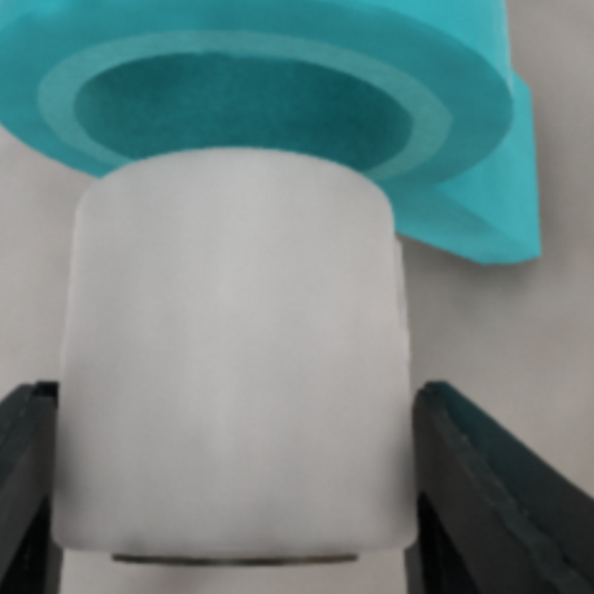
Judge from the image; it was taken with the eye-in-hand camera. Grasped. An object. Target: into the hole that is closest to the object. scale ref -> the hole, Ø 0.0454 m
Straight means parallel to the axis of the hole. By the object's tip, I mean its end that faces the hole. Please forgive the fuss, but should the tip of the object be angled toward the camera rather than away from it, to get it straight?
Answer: Yes
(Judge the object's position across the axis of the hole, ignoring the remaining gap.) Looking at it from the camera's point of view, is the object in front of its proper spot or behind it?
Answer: behind
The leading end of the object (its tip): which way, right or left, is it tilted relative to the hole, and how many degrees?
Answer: Left, 4°
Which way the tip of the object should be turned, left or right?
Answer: It should be turned to the right.
